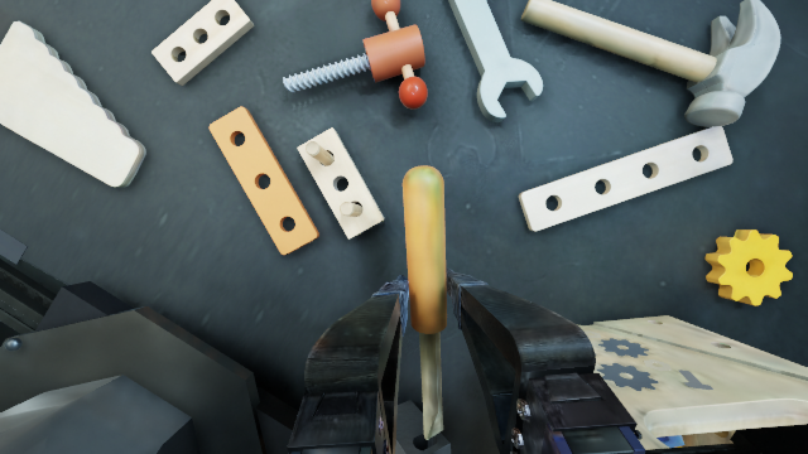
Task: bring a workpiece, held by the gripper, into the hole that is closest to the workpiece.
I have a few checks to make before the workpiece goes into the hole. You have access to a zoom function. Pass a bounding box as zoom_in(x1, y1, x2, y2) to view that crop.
zoom_in(370, 324, 500, 454)
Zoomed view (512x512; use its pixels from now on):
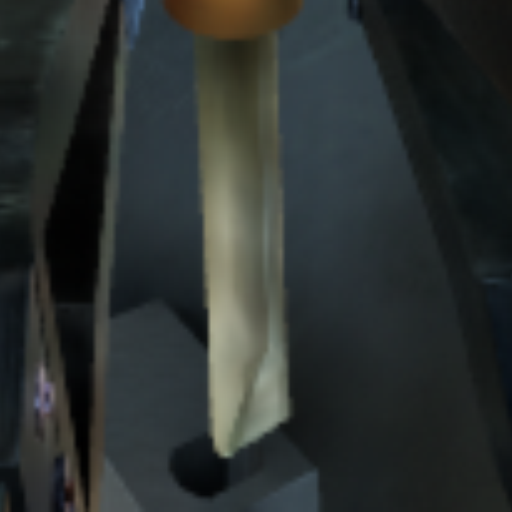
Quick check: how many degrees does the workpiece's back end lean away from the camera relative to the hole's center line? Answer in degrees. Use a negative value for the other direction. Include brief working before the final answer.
Leading end at (251, 431)
50 mm back along its center line: (239, 157)
If it were straight, that would be at (238, 111)
The difference has a component of 37.8 px towards the camera
At about 3.49 px/mm, that's 37.8 / 3.49 = 10.8 mm
Its back end leans asin(10.8 / 50) = 12° that way, so its leading end points away from the camera
So: -12
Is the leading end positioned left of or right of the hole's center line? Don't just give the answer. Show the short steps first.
Leading end at (251, 431), hole at (217, 459)
Gap along the axis ≈ 7.9 mm
Pushed straight in, it lands at (253, 482)
Its miss has a component of 35.3 px right
Scale that way ≈ 6.43 px/mm
Offset = 35.3 / 6.43 = 5.5 mm
So: Right
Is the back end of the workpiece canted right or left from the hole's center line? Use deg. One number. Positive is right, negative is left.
0
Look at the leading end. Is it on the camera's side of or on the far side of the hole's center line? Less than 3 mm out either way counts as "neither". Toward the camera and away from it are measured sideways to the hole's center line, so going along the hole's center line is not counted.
Camera's side
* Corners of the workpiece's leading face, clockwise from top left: (211, 443), (277, 402), (290, 420), (224, 462)
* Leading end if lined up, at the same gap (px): (215, 410)
